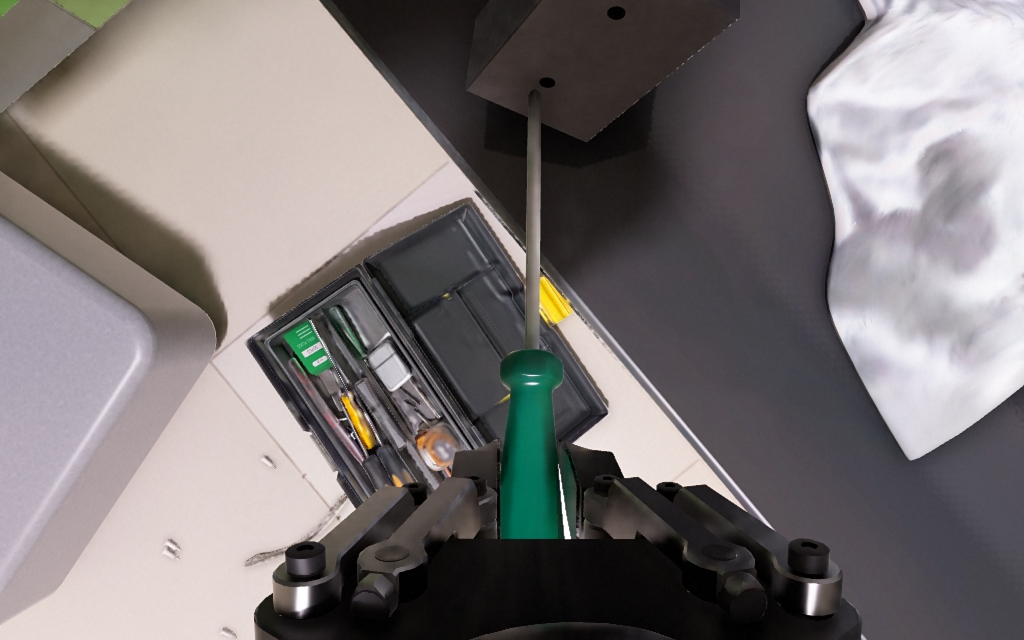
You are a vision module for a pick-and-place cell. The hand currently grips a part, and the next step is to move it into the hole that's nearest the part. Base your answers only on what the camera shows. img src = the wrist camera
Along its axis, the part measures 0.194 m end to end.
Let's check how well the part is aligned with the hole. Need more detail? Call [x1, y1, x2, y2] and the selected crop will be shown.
[460, 60, 590, 190]
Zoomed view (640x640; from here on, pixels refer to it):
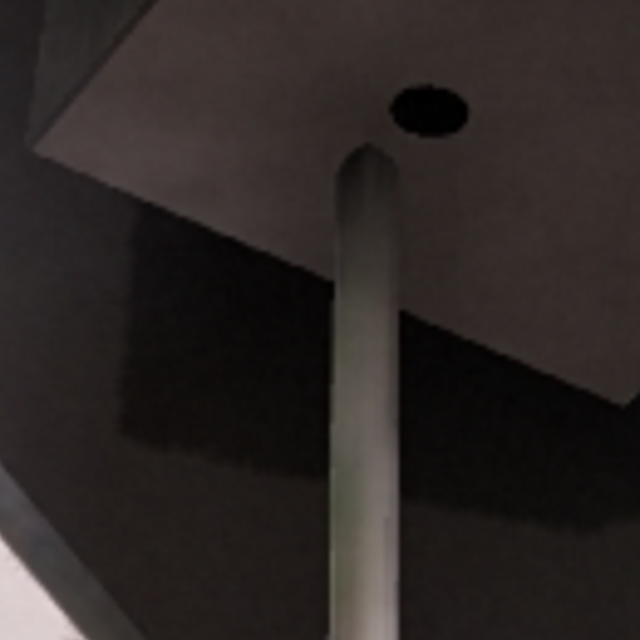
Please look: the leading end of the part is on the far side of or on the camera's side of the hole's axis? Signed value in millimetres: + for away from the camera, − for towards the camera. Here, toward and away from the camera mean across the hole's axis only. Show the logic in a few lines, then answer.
Leading end at (368, 157), hole at (429, 111)
Gap along the axis ≈ 2.9 mm
Pushed straight in, it lands at (371, 124)
Its miss has a component of 19.1 px away from the camera
Scale that way ≈ 9.01 px/mm
Offset = 19.1 / 9.01 = 2.1 mm
Final answer: 2.1
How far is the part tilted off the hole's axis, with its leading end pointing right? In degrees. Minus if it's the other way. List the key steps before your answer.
Leading end at (368, 157)
30 mm back along its center line: (365, 520)
If it were straight, that would be at (327, 514)
The difference has a component of 38.2 px right
At about 14.48 px/mm, that's 38.2 / 14.48 = 2.6 mm
Its rear end leans asin(2.6 / 30) = 5° that way, so its leading end points left
Final answer: -5
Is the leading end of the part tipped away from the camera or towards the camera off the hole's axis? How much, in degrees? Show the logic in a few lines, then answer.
If it were straight, the part would be seen about 52° from end-on
It's seen about 53° from end-on
Its rear end leans 53 - 52 = 1° away from the camera, so its leading end points towards the camera
Final answer: Towards, 1 degree
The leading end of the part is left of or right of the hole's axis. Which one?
Left
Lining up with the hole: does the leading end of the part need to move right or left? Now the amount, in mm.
Right, 4.0 mm
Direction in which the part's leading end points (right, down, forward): [0.02, -0.94, 0.34]
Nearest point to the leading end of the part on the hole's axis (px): (426, 144)
